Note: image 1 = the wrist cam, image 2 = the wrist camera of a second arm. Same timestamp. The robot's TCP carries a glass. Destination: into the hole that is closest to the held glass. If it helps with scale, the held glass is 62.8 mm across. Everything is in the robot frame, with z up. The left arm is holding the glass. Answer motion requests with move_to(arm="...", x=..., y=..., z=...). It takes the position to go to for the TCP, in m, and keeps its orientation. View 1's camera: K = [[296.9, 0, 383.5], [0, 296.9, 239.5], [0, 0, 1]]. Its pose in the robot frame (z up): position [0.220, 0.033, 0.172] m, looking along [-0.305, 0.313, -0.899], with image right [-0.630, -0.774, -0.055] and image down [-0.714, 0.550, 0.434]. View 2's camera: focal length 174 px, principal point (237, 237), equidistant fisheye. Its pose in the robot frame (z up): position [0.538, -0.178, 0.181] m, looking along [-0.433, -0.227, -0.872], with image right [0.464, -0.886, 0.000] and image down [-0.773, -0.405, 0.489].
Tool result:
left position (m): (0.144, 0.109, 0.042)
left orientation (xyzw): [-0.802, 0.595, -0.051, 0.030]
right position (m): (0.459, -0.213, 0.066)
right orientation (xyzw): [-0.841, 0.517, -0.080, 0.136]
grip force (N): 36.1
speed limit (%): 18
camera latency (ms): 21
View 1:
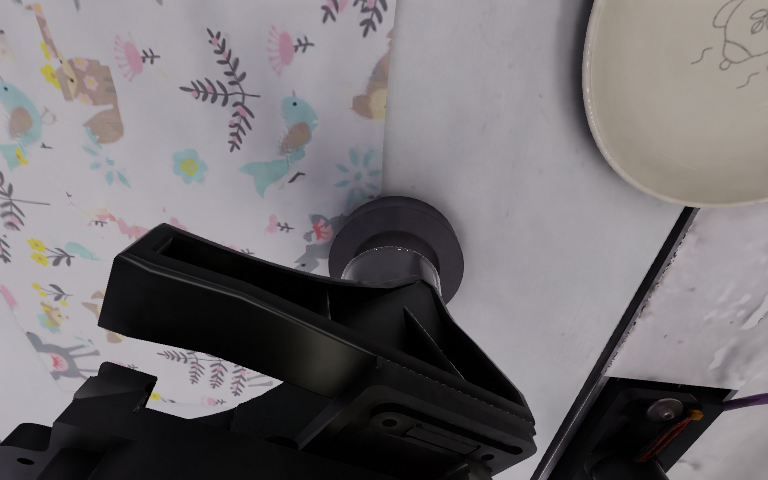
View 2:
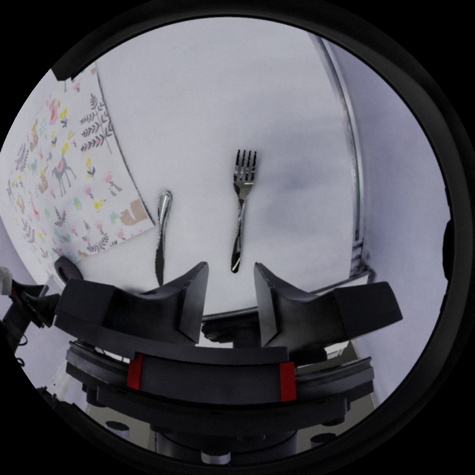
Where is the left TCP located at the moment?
(0.144, 0.109, 0.042)

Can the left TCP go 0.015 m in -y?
move_to(arm="left", x=0.144, y=0.094, z=0.042)
